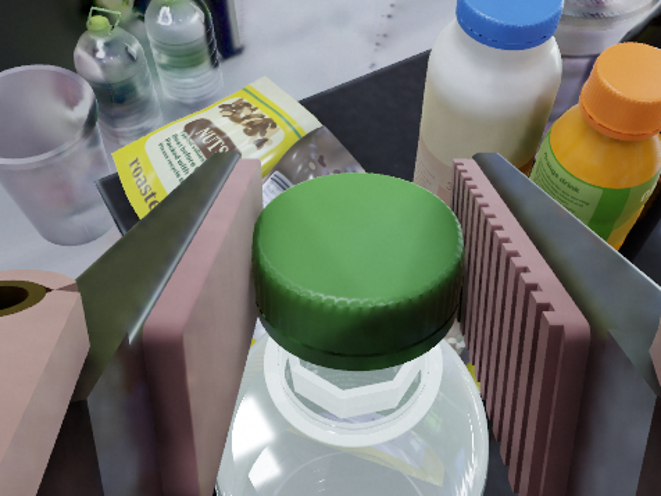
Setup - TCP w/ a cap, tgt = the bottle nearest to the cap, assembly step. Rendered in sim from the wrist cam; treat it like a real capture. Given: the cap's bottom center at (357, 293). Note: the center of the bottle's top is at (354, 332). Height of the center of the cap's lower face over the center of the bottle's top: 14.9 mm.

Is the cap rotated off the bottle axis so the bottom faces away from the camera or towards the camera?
Towards
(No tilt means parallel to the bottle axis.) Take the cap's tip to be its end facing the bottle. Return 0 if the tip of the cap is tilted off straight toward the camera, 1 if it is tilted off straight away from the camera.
0
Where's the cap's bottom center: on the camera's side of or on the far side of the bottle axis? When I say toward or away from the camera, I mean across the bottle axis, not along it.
Camera's side
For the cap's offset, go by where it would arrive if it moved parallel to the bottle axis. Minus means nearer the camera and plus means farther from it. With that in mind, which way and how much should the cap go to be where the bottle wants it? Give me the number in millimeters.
+1.9 mm
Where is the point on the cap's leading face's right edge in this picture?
(458, 296)
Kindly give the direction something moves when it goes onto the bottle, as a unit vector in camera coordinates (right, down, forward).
[-0.03, 0.49, 0.87]
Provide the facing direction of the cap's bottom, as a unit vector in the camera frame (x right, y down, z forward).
[-0.02, 0.70, 0.72]
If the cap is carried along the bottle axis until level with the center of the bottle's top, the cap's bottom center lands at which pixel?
(355, 342)
